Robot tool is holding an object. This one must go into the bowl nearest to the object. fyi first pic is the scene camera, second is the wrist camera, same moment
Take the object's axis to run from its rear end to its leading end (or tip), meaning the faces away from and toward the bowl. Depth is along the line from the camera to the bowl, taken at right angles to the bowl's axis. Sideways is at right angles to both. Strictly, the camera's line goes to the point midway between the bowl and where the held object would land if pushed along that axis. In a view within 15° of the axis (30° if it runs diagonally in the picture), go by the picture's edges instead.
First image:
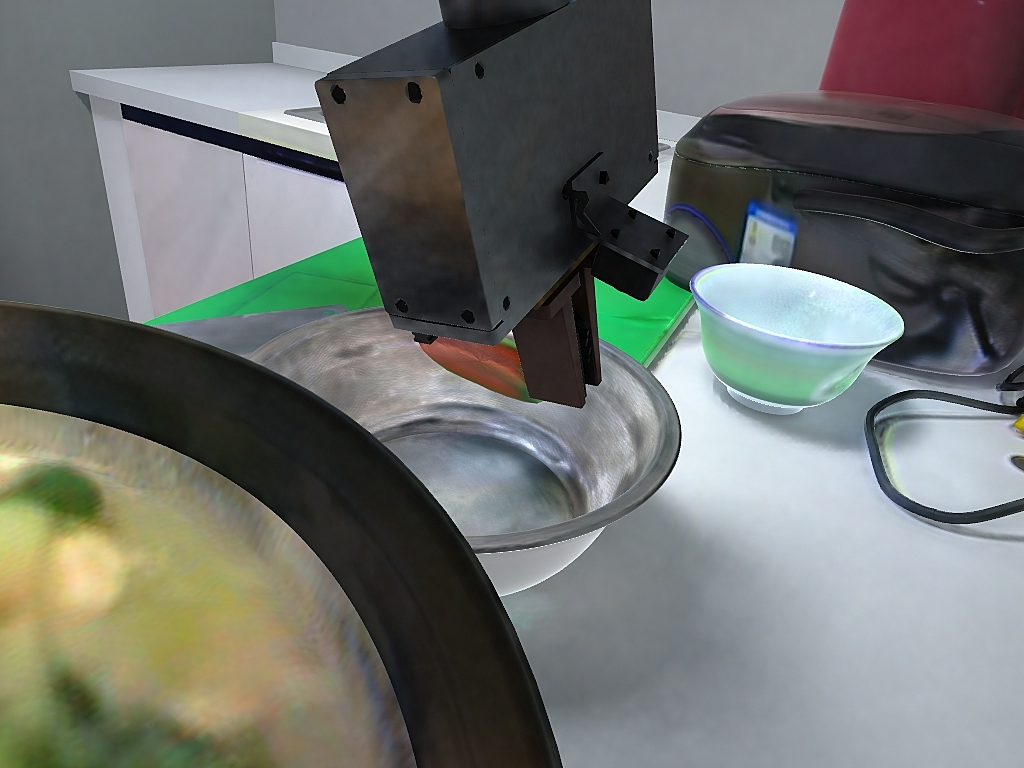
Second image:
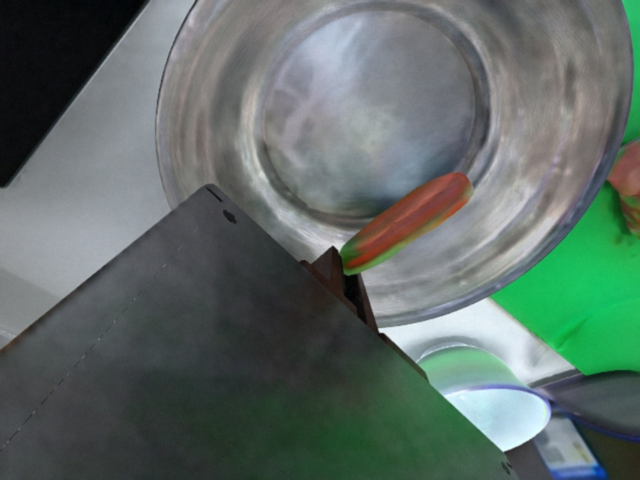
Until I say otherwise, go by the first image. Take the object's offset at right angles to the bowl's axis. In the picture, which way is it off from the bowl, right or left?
right
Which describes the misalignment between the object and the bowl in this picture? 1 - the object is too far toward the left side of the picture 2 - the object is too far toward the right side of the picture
2
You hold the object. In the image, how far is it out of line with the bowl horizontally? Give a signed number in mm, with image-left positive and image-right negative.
-12.6 mm
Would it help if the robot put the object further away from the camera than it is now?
No
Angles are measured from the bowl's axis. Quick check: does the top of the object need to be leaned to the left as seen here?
Yes.
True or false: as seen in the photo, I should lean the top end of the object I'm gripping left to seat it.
True
